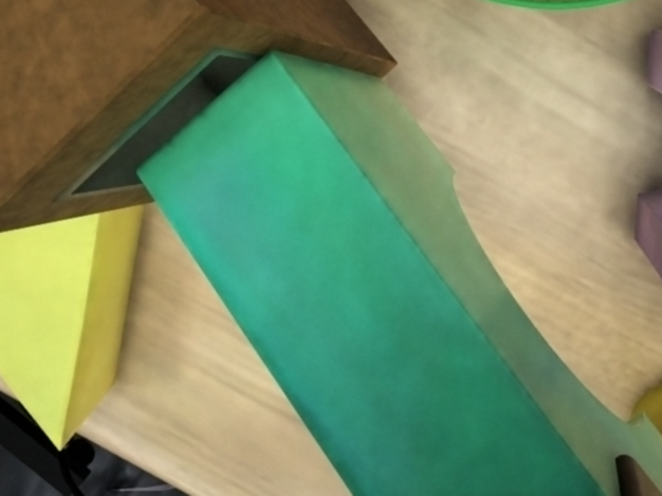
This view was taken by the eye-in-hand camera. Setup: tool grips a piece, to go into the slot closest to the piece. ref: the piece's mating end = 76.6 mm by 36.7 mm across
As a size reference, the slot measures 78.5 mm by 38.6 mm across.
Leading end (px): (283, 113)
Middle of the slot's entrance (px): (249, 123)
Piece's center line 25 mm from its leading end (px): (343, 193)
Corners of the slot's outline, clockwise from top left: (69, 194), (218, 53), (363, 78), (268, 164)
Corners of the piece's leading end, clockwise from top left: (132, 169), (269, 47), (381, 76), (291, 153)
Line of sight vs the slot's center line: 73°

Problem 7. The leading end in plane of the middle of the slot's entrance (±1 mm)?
Yes
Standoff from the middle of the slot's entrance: 1 mm
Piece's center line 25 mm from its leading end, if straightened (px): (344, 192)
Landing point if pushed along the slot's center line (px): (281, 111)

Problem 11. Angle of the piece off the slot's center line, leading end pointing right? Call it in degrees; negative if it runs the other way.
1

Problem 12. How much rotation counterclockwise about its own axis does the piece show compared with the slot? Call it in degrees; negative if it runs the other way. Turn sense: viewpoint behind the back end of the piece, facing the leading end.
-1

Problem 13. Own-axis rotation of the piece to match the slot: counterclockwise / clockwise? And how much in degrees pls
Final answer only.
Counterclockwise, 1°

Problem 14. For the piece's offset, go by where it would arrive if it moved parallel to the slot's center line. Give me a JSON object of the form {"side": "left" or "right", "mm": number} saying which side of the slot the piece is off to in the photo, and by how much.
{"side": "right", "mm": 8}

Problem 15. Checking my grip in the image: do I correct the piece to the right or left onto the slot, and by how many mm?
Left, 8 mm

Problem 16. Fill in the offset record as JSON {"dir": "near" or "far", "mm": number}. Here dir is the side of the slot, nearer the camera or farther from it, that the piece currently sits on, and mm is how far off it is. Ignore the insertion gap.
{"dir": "far", "mm": 7}

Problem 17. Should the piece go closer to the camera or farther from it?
Closer
